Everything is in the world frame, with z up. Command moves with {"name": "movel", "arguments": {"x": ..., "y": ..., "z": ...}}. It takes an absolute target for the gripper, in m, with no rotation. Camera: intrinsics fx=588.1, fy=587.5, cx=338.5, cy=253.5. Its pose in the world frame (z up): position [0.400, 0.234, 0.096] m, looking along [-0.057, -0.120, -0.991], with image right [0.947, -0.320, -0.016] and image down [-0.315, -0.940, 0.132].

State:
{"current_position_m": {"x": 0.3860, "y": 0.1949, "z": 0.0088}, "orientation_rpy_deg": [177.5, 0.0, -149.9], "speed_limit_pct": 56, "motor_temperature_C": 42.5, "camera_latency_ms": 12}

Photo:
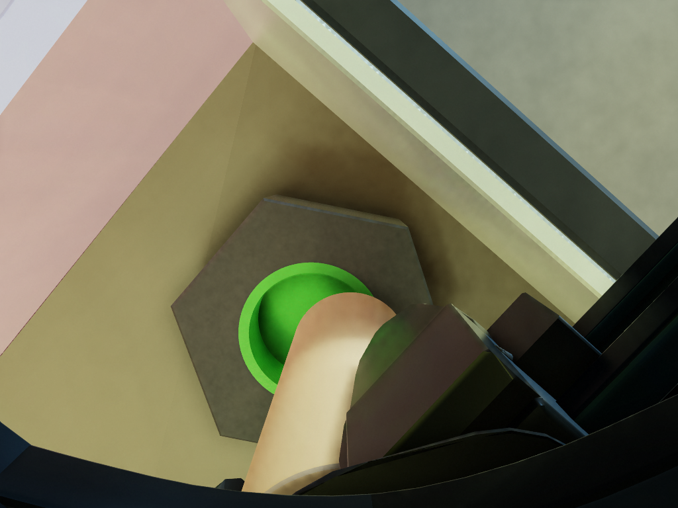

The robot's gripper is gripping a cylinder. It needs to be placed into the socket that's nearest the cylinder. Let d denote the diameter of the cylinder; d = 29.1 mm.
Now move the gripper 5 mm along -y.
{"name": "movel", "arguments": {"x": 0.3860, "y": 0.1899, "z": 0.0088}}
